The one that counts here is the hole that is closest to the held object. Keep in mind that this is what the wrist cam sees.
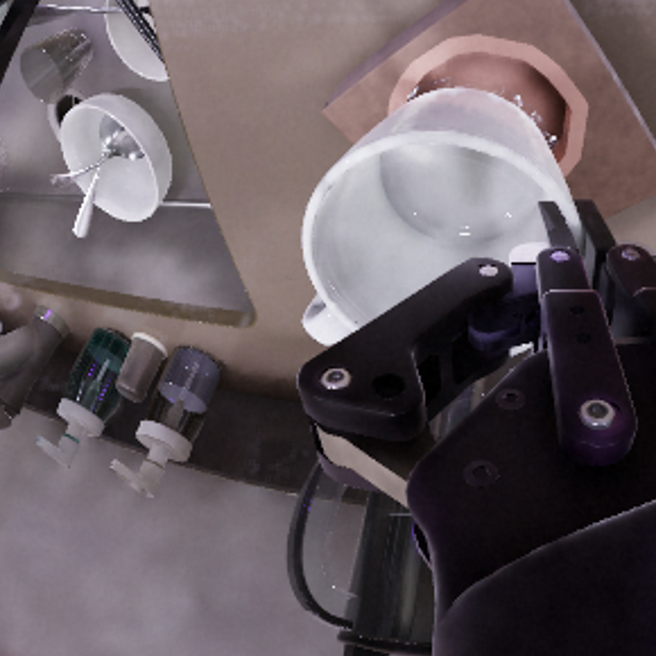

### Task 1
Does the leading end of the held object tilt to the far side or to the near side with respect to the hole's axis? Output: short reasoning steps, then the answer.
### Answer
Leading end at (463, 168)
50 mm back along its center line: (449, 233)
If it were straight, that would be at (451, 249)
The difference has a component of 14.6 px to the near side
At about 2.15 px/mm, that's 14.6 / 2.15 = 6.8 mm
Its back end leans asin(6.8 / 50) = 8° that way, so its leading end points to the far side
Final answer: far side
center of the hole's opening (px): (486, 132)
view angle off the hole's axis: 30 degrees
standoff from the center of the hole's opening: 32.9 mm
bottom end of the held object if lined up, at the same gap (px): (483, 171)
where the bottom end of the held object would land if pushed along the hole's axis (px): (469, 130)
